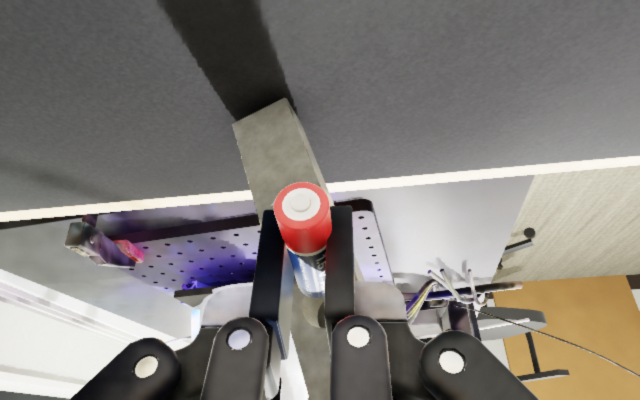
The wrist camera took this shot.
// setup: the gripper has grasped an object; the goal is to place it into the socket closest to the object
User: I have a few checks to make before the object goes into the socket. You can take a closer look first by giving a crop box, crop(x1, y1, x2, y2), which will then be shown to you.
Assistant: crop(210, 160, 410, 360)
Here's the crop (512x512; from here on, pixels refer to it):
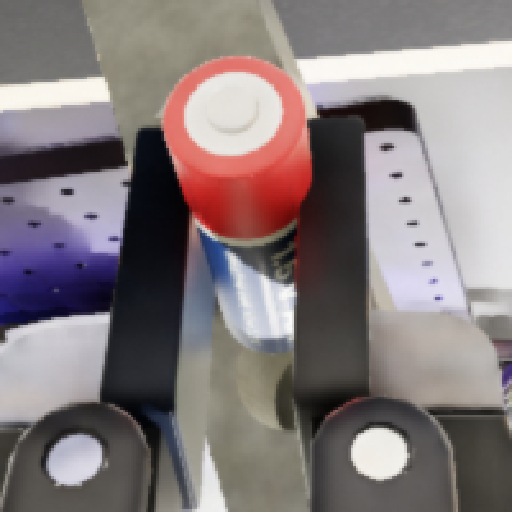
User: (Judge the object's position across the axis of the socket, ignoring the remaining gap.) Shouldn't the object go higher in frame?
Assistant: No
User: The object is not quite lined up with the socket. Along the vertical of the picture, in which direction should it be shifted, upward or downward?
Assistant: Downward
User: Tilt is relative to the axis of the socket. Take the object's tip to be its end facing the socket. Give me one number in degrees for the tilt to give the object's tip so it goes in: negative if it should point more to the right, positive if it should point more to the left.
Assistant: -14°
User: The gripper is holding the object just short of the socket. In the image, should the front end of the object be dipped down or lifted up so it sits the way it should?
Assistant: up
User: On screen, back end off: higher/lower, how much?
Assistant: Higher, 4°
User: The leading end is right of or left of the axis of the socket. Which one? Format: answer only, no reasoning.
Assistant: Right
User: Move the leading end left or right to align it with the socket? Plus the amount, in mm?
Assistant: Left, 6 mm
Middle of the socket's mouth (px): (291,369)
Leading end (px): (274,305)
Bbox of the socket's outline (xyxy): [236, 312, 347, 429]
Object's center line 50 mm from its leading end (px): (232,110)
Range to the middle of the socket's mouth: 17.8 cm
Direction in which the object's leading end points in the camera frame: [0.08, 0.53, 0.84]
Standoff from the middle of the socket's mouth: 26 mm
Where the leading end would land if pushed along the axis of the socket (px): (329,355)
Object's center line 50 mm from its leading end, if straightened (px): (111,154)
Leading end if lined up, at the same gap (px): (231,322)
